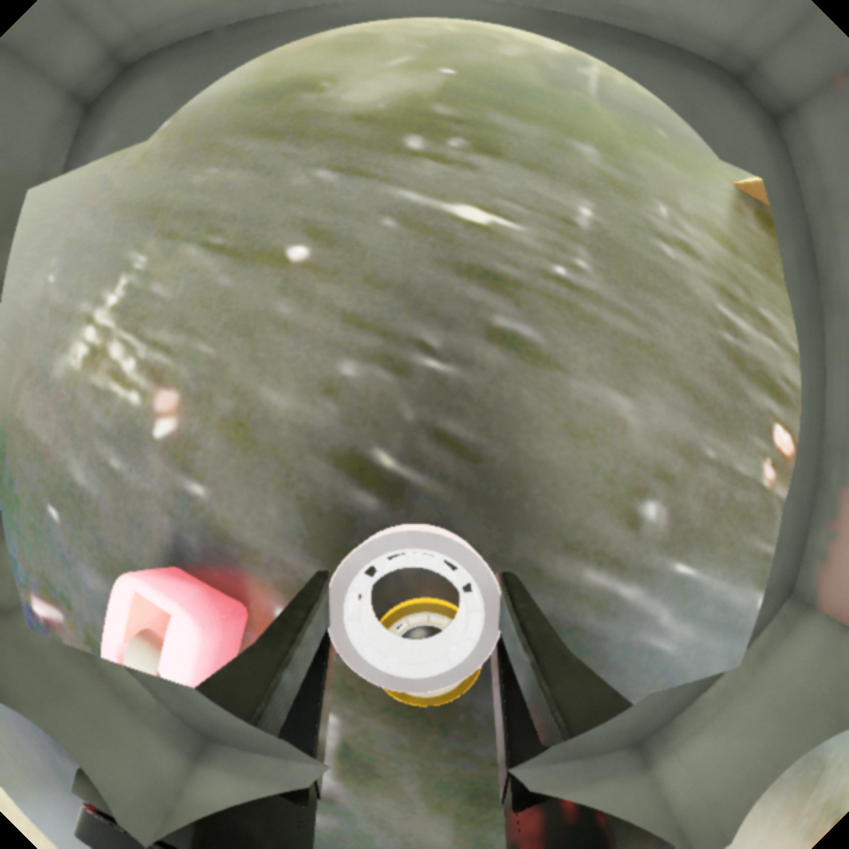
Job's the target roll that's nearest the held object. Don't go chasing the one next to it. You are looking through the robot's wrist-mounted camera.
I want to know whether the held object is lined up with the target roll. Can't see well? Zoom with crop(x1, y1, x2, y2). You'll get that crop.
crop(240, 390, 600, 750)
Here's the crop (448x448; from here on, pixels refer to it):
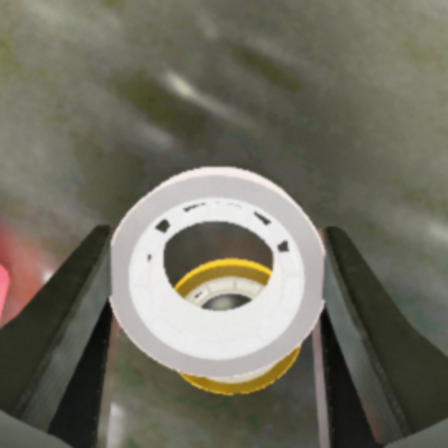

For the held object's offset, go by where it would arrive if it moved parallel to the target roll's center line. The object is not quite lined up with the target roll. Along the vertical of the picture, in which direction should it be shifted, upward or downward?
Downward

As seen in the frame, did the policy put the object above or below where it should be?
Above

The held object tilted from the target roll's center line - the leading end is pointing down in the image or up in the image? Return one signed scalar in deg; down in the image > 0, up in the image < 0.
-8.2

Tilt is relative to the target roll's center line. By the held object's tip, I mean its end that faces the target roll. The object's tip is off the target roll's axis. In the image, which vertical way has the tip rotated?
Up

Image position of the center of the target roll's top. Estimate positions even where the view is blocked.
(231, 331)

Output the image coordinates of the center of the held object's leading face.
(218, 260)

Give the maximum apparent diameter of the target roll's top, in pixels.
144 px

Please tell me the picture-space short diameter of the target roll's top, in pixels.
131 px

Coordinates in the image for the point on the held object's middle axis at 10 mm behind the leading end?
(217, 272)

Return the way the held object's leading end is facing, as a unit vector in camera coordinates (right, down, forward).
[0.00, 0.18, 0.98]

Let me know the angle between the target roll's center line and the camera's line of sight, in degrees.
15.2°

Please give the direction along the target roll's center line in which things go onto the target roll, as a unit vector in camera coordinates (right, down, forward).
[0.00, 0.31, 0.95]

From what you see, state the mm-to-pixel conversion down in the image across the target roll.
3.1

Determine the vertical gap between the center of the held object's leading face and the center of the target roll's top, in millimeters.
33.3 mm

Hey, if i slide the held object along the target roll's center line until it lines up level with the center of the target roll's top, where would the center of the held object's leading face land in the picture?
(221, 247)
